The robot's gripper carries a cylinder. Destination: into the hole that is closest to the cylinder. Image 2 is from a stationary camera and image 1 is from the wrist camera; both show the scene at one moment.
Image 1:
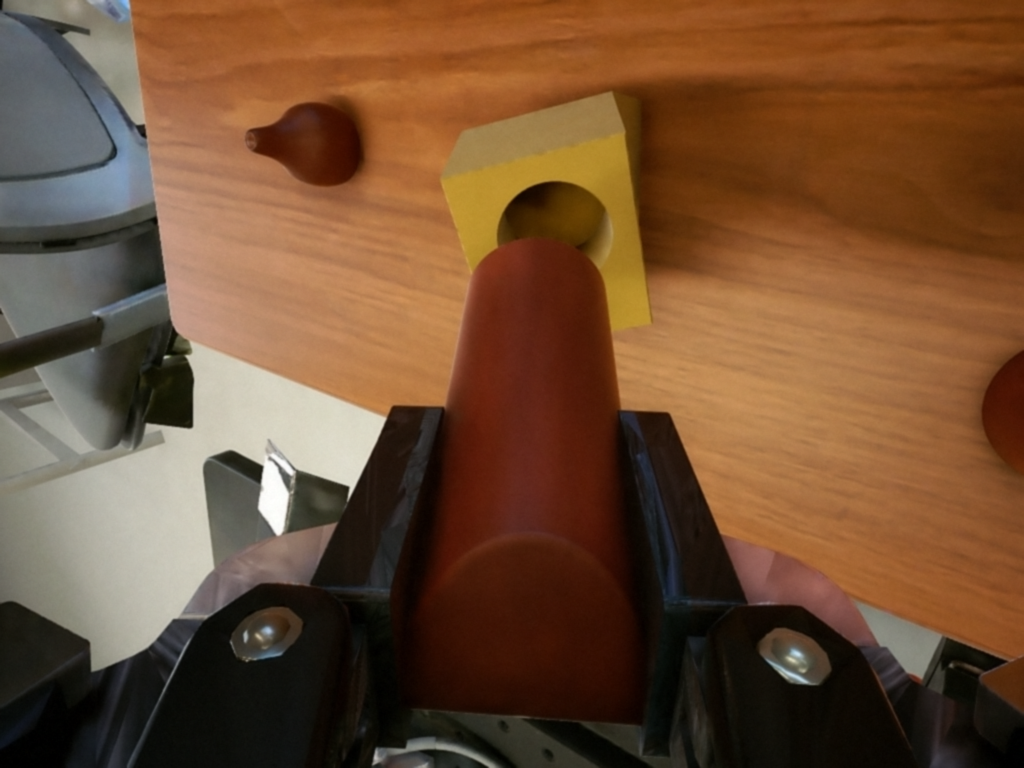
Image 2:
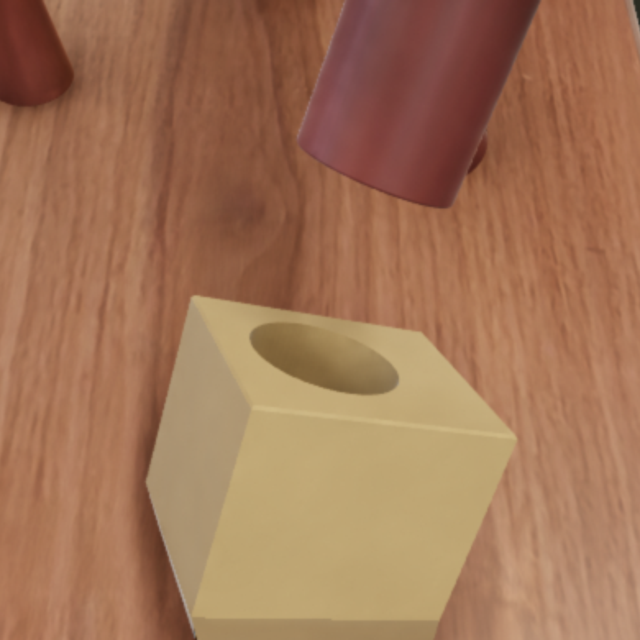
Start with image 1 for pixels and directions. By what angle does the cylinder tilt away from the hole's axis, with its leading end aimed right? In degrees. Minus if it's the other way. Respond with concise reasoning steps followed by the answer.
Leading end at (536, 300)
50 mm back along its center line: (529, 510)
If it were straight, that would be at (525, 492)
The difference has a component of 3.8 px right
At about 7.72 px/mm, that's 3.8 / 7.72 = 0.5 mm
Its back end leans asin(0.5 / 50) = 1° that way, so its leading end points left
Answer: -1
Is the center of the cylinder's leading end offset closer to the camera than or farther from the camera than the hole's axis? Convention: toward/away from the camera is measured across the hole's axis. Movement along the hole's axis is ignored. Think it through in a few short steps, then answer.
Image 1: leading end at (536, 300), hole at (554, 238)
Image 2: leading end at (375, 173), hole at (325, 356)
Let g be the gap along the axis, d the offset away from image 1's camera, and s the offset to the right in image 1
s ≈ -3.5 mm
In image 1 it looks 11.5 mm out along the axis: 0.4 g + 0.92 d + 0.03 s = 11.5
In image 2 it looks 30.3 mm out along the axis: 0.93 g + 0.07 d + 0.35 s = 30.3
Solving: g = 34.1 mm, d = -2.2 mm
Answer: closer
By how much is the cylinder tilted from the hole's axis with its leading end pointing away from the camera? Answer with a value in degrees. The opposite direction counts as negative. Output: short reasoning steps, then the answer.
If it were straight, the cylinder would be seen about 29° from end-on
It's seen about 33° from end-on
Its back end leans 33 - 29 = 4° farther from the camera, so its leading end points closer to the camera
Answer: -4
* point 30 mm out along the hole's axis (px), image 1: (554, 300)
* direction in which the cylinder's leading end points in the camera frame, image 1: [0.05, -0.66, 0.75]
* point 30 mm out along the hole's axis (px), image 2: (377, 195)
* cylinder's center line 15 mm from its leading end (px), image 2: (411, 80)
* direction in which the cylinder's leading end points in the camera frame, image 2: [-0.37, 0.83, 0.42]
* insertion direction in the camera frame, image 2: [-0.30, 0.84, 0.45]
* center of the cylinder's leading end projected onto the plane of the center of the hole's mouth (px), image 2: (315, 362)
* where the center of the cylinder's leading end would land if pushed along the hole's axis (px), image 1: (539, 230)
